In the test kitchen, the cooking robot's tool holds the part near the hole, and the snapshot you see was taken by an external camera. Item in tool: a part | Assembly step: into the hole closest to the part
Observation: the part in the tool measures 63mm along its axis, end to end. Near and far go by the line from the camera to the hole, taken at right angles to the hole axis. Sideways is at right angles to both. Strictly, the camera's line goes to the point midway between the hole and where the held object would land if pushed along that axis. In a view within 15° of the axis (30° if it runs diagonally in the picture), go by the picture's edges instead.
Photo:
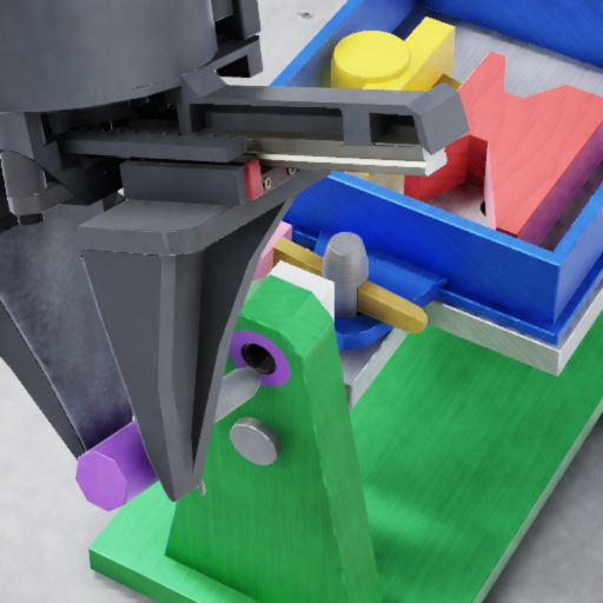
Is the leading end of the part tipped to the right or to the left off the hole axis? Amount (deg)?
Right, 12°

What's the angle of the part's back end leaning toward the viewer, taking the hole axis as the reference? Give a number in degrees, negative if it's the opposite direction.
+16

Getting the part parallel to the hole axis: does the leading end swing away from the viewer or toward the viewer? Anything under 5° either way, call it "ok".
Toward

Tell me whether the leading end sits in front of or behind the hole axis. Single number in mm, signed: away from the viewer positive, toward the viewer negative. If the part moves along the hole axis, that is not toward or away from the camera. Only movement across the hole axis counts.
+3.4
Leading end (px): (251, 377)
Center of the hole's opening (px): (258, 358)
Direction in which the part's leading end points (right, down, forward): [0.51, -0.34, 0.79]
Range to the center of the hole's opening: 50.1 cm
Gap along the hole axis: 3.4 mm
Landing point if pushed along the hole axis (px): (258, 368)
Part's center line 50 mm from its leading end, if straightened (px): (143, 518)
